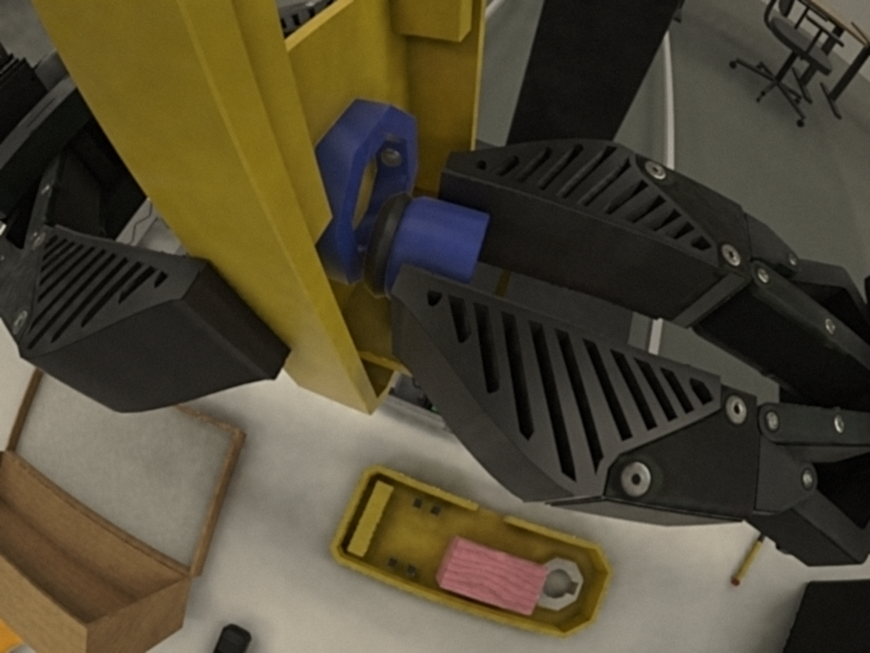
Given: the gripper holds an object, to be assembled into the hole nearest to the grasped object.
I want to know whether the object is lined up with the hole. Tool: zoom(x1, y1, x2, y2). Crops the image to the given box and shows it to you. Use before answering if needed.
zoom(200, 90, 520, 410)
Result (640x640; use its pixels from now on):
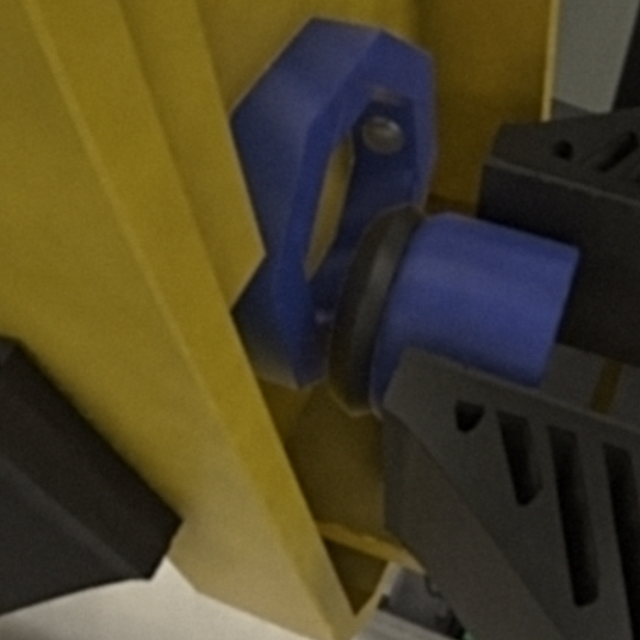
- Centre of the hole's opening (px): (367, 214)
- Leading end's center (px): (360, 303)
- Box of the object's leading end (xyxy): [322, 202, 394, 402]
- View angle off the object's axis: 77 degrees
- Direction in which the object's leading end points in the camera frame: [-0.96, -0.29, 0.04]
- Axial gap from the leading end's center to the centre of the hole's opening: 2 mm
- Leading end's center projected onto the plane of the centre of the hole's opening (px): (338, 296)
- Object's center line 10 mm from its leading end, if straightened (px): (453, 330)

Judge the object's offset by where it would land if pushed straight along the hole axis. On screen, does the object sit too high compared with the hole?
No

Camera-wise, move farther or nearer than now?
Farther

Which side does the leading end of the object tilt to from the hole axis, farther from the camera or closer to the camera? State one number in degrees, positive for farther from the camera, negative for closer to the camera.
-7
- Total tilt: 7 degrees
